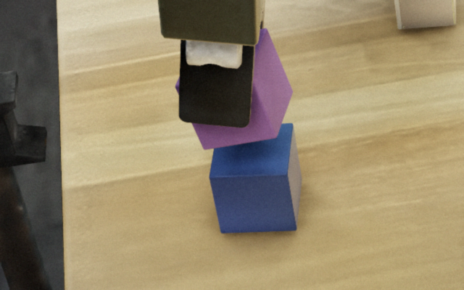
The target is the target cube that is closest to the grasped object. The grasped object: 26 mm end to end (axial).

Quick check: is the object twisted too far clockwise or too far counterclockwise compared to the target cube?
clockwise
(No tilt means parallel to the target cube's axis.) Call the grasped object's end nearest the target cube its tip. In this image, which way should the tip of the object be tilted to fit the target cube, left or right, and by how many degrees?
Left, 11 degrees
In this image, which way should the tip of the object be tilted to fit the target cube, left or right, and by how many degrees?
Left, 11 degrees
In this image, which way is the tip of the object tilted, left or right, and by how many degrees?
Right, 11 degrees
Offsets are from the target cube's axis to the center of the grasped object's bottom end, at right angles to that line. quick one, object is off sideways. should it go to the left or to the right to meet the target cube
to the left
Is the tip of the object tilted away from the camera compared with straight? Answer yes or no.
no
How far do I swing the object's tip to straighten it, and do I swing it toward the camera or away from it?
8°, away from the camera
